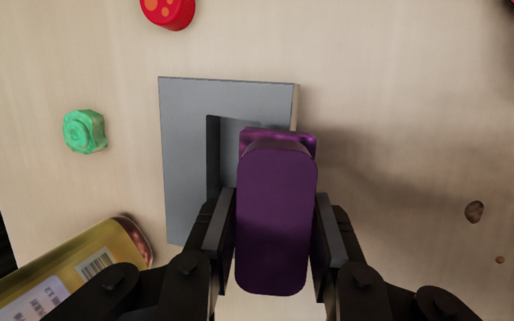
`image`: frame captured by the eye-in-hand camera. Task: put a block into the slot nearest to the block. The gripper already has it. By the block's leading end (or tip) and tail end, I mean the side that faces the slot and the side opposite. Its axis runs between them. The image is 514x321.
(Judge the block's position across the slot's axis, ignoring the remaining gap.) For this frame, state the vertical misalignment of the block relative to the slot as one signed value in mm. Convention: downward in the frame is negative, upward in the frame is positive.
-2.7 mm
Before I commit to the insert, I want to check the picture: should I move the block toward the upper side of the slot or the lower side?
Move it toward the upper side in the picture.
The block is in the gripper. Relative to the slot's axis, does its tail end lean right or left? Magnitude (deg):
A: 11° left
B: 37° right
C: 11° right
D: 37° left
C
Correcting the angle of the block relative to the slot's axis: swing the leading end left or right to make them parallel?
Right
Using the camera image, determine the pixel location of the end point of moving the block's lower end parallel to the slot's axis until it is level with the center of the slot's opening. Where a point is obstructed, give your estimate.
(279, 182)
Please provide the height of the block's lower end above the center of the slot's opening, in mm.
15.6 mm
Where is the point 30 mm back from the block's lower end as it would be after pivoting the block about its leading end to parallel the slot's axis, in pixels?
(257, 222)
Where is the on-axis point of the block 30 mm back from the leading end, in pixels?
(273, 222)
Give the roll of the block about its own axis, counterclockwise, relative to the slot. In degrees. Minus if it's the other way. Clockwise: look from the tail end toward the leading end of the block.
1
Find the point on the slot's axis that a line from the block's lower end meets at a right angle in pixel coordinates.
(220, 182)
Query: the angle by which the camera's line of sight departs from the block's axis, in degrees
22°
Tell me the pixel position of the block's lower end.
(273, 192)
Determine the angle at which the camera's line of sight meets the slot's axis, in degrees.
28°
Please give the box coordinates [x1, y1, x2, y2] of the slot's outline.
[205, 114, 261, 228]
